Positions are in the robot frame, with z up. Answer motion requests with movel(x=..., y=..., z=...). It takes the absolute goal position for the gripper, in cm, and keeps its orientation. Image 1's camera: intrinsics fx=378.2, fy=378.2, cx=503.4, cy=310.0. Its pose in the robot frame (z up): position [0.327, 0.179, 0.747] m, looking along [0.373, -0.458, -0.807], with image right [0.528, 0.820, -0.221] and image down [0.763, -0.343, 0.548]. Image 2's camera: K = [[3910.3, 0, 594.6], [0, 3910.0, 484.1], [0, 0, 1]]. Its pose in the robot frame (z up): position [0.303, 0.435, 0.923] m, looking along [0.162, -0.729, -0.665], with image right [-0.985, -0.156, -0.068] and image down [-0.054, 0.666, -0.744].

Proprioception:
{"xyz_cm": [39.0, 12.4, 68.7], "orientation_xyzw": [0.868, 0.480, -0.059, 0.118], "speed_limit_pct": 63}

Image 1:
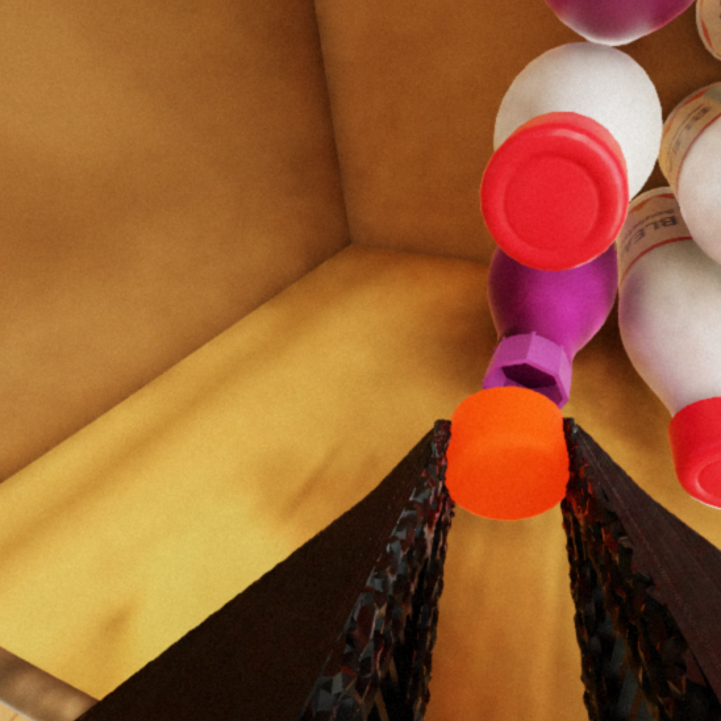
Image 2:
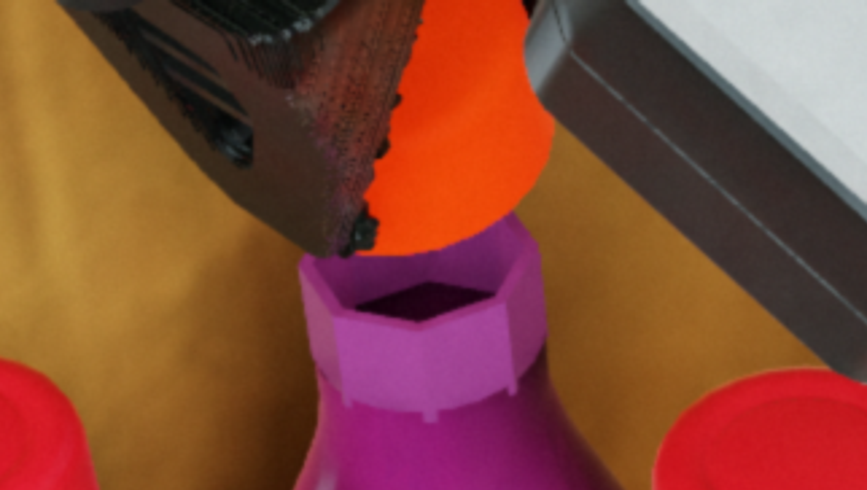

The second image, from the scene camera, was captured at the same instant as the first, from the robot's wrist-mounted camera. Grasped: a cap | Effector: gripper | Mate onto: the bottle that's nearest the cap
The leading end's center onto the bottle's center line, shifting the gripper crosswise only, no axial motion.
movel(x=39.0, y=12.7, z=68.7)
